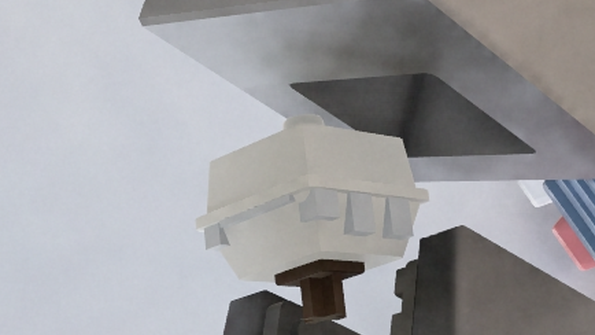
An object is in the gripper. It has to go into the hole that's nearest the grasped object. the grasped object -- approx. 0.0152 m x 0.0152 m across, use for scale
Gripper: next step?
Swing the object's back end 22 degrees left, pivoting on its leading end. Twist it 6 degrees clockwise, as seen from its back end. Shift the object 0.0097 m right and 0.0018 m to the near side. Then guide it straight in.
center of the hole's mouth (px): (412, 118)
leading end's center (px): (302, 119)
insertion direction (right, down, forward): [0.23, -0.89, 0.39]
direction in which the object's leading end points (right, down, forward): [-0.14, -0.93, 0.33]
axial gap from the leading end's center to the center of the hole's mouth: 0.0022 m
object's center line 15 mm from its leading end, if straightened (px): (257, 276)
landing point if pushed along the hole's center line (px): (309, 97)
